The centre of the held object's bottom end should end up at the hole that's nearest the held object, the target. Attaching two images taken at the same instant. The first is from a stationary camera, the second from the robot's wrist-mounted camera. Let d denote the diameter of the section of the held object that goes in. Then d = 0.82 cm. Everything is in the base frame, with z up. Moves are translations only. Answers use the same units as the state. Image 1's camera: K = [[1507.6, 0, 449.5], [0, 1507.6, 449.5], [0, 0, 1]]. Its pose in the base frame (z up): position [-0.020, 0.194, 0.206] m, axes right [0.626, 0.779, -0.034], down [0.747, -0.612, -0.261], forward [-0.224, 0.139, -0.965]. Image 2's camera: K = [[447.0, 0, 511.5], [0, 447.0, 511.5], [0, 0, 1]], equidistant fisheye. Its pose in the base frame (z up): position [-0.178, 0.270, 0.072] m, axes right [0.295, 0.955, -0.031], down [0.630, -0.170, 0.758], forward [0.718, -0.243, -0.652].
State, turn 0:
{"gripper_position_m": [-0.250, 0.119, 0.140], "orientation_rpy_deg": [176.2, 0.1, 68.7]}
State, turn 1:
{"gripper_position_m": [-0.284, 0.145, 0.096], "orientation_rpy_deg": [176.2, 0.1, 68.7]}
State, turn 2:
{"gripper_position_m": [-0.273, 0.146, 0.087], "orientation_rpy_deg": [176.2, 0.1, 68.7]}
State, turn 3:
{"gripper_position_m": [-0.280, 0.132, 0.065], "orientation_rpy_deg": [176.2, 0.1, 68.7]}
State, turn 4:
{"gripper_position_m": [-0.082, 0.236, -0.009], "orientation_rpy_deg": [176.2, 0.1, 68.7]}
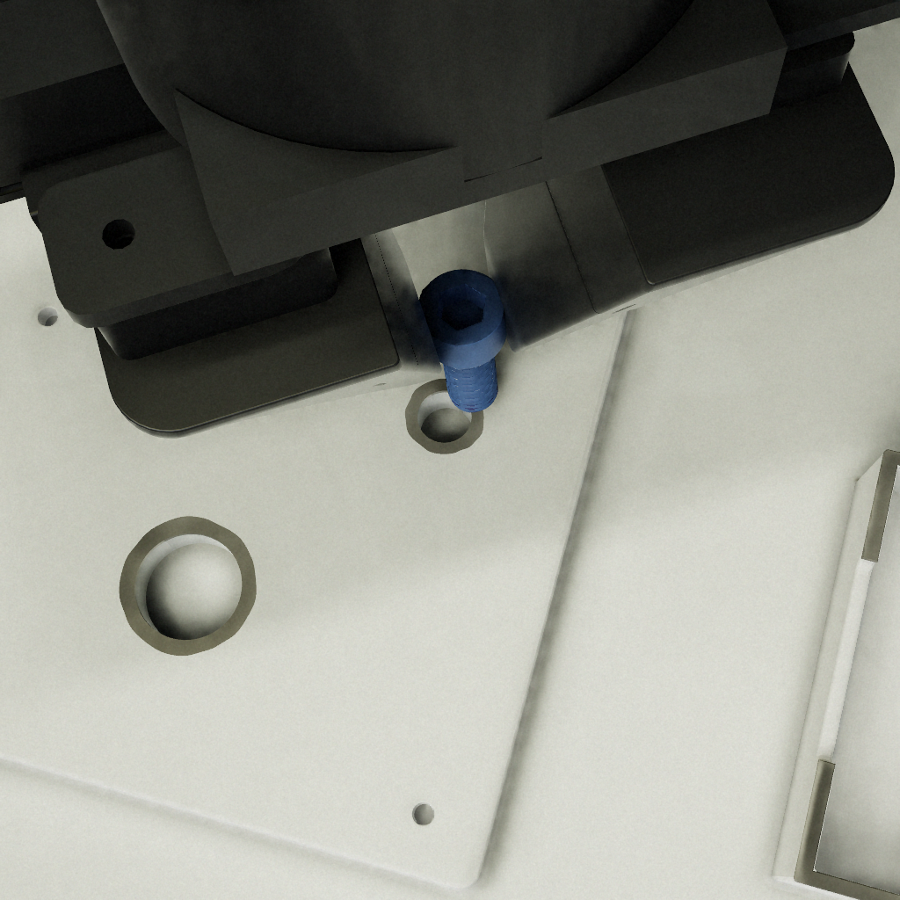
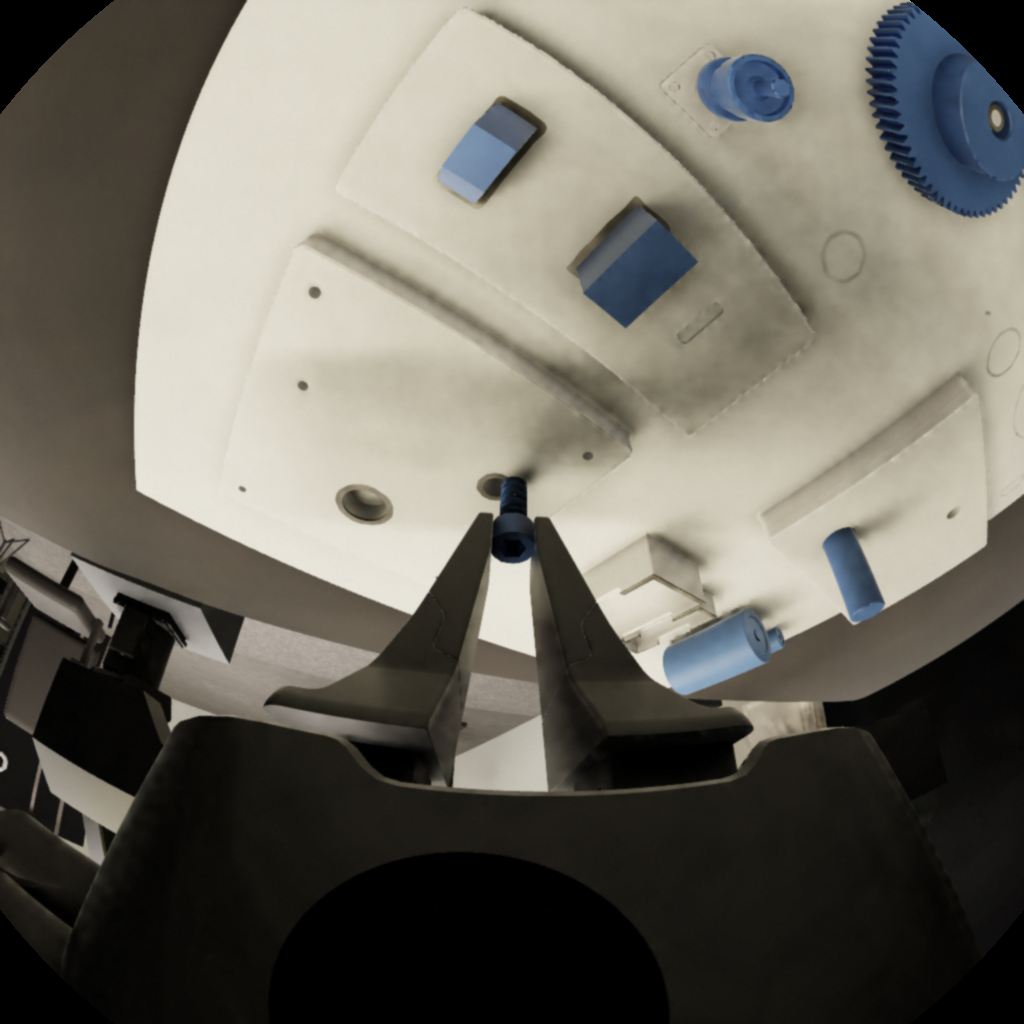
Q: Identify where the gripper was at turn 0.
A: [-0.250, 0.119, 0.140]
